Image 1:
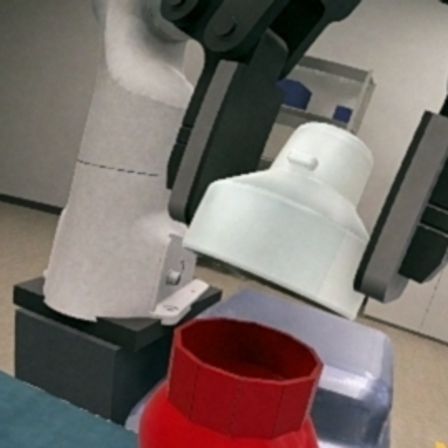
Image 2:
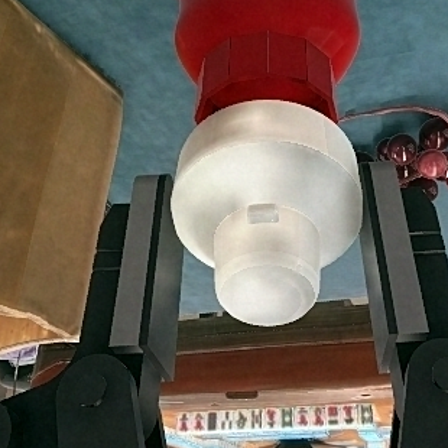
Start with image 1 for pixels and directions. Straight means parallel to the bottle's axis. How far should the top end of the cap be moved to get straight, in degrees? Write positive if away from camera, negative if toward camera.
-16.0°
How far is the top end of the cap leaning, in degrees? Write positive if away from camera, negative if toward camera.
+16.0°
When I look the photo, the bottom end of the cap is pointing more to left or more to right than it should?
left
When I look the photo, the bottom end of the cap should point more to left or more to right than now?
right
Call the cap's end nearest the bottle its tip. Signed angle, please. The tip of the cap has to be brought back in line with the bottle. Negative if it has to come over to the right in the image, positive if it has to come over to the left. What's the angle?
-9.0°
